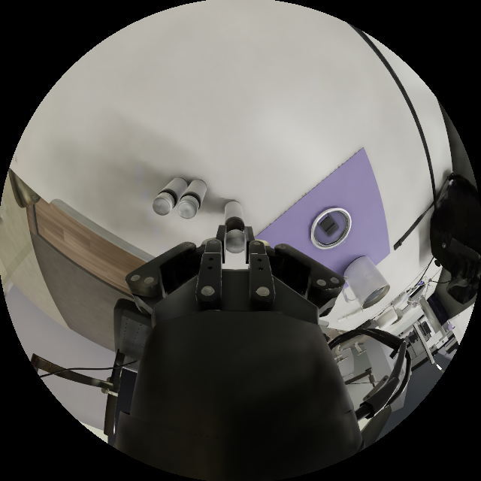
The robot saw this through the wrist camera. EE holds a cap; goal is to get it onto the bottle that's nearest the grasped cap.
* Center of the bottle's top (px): (234, 232)
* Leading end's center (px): (235, 237)
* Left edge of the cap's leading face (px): (225, 238)
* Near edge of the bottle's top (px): (234, 225)
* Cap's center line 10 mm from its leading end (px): (235, 243)
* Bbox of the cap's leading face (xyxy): [225, 229, 245, 245]
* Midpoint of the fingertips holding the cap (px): (235, 235)
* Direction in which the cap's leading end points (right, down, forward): [-0.01, -0.61, 0.79]
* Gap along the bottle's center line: 14.3 mm
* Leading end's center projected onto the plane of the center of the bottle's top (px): (235, 230)
